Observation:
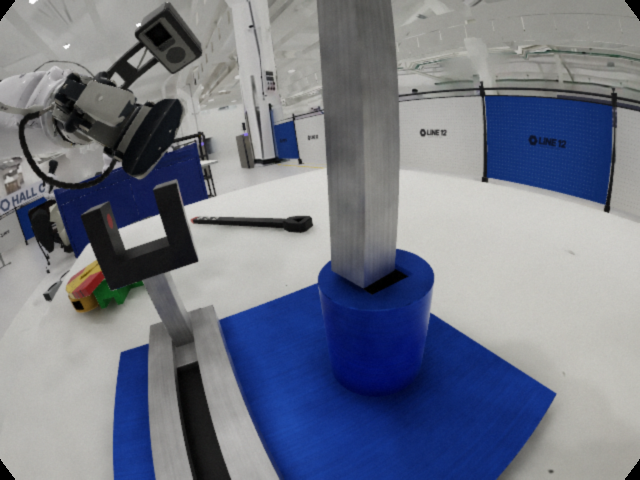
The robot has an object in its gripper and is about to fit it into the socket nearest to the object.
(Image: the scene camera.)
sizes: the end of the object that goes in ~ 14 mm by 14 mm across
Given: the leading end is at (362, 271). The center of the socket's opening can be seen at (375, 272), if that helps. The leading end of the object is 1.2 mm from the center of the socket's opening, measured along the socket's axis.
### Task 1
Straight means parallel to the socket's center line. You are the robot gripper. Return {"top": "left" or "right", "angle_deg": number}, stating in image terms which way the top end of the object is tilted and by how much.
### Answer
{"top": "right", "angle_deg": 3.7}
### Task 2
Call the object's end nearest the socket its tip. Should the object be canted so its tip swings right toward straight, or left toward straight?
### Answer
Right
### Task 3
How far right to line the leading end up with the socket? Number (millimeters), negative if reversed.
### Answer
4
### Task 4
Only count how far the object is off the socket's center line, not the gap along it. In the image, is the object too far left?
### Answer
Yes
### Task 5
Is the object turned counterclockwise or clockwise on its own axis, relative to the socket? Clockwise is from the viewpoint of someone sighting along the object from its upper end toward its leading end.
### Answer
Counterclockwise
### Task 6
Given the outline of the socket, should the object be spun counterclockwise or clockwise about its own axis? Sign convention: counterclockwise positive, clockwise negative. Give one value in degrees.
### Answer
-9.4
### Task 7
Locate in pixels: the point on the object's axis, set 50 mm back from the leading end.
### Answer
(360, 94)
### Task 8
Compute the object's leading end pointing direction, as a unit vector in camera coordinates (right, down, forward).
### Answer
[0.06, 0.91, 0.41]
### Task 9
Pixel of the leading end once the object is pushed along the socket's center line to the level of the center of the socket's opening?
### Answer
(363, 275)
